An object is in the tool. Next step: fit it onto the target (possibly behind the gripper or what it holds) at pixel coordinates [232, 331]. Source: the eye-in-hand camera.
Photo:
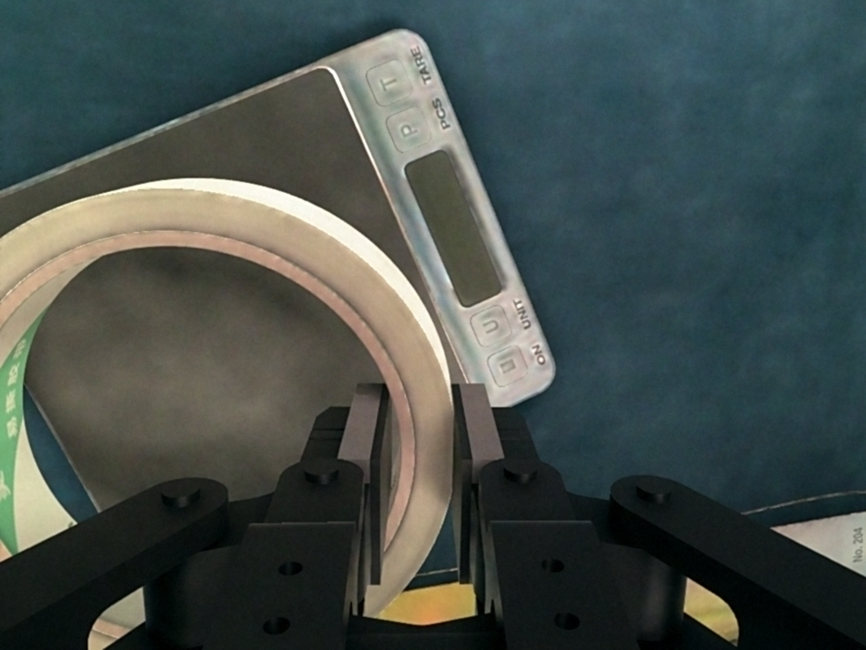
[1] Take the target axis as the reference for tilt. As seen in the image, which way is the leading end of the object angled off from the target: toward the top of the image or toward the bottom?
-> top
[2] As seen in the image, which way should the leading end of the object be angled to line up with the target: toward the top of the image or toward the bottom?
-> bottom
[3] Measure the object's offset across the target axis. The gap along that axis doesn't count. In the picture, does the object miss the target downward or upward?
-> It misses downward in the picture.
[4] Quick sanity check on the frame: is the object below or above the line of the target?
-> Below
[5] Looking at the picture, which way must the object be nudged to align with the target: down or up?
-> Up
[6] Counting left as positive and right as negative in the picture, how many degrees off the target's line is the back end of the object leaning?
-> 7°
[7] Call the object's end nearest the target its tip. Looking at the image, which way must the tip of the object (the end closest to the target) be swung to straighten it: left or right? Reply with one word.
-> left
